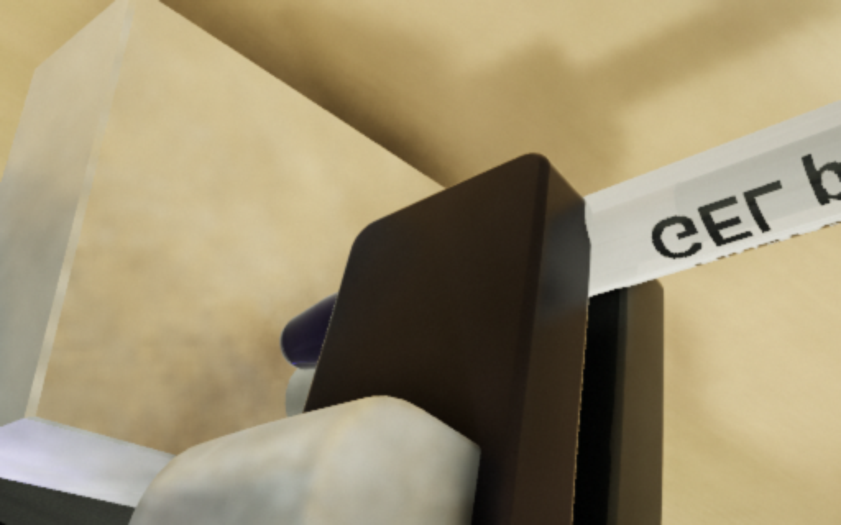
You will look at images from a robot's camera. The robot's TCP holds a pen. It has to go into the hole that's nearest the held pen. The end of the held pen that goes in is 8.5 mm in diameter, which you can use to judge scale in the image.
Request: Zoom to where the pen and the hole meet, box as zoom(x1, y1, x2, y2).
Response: zoom(120, 170, 440, 490)
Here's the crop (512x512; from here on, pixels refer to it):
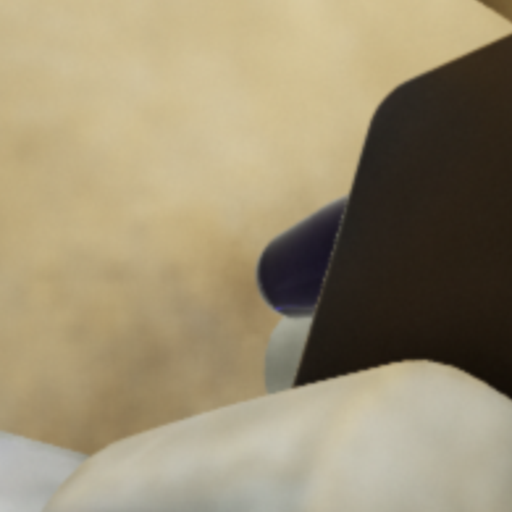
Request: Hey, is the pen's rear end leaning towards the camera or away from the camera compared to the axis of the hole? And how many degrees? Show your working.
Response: If it were straight, the pen would be seen about 44° from end-on
It's seen about 45° from end-on
Its rear end leans 45 - 44 = 1° away from the camera, so its leading end points towards the camera
Answer: away, 1°
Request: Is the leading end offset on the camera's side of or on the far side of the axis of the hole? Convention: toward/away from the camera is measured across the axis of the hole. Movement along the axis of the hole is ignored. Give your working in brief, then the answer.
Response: Leading end at (277,282), hole at (322,380)
Gap along the axis ≈ 2.2 mm
Pushed straight in, it lands at (255,289)
Its miss has a component of 38.0 px towards the camera
Scale that way ≈ 10.59 px/mm
Offset = 38.0 / 10.59 = 3.6 mm
Answer: camera's side
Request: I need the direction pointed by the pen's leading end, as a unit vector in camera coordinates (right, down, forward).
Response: [-0.76, 0.28, 0.59]
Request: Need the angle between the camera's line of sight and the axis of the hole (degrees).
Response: 44°
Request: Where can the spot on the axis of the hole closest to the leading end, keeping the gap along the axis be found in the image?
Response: (344,373)
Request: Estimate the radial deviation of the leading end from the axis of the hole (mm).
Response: 8.2 mm
